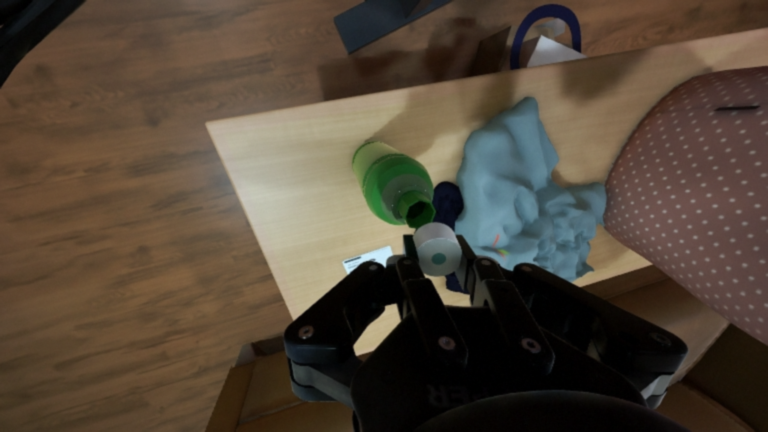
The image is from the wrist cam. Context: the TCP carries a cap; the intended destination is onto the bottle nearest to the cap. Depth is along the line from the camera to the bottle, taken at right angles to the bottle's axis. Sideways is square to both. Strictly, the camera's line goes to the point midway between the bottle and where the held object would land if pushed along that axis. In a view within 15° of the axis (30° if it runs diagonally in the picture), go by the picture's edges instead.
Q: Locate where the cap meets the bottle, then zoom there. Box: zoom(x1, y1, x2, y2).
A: zoom(370, 180, 480, 290)
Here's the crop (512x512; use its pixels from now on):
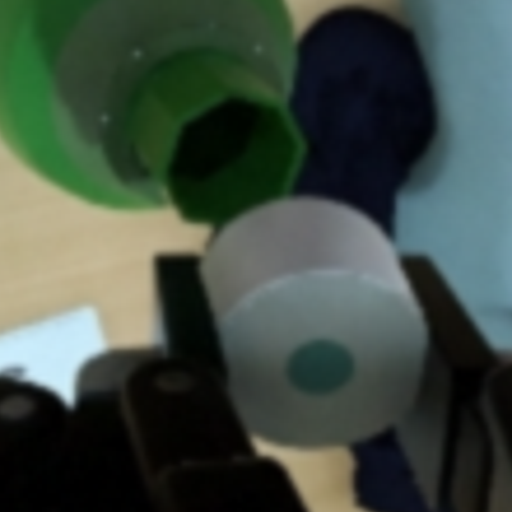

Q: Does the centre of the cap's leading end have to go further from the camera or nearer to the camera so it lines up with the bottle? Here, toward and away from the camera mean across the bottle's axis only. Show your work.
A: Leading end at (295, 282), bottle at (232, 161)
Gap along the axis ≈ 15.8 mm
Pushed straight on, it lands at (256, 235)
Its miss has a component of 72.6 px further from the camera
Scale that way ≈ 5.3 px/mm
Offset = 72.6 / 5.3 = 13.7 mm
Answer: nearer

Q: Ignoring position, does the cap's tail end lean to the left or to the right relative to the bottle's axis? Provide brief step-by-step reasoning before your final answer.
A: Leading end at (295, 282)
20 mm back along its center line: (319, 364)
If it were straight, that would be at (354, 354)
The difference has a component of 33.8 px to the left
At about 7.49 px/mm, that's 33.8 / 7.49 = 4.5 mm
Its tail end leans asin(4.5 / 20) = 13° that way, so its leading end points to the right
Answer: left
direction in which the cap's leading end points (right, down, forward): [0.02, -0.46, 0.89]
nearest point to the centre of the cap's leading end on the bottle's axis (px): (270, 202)
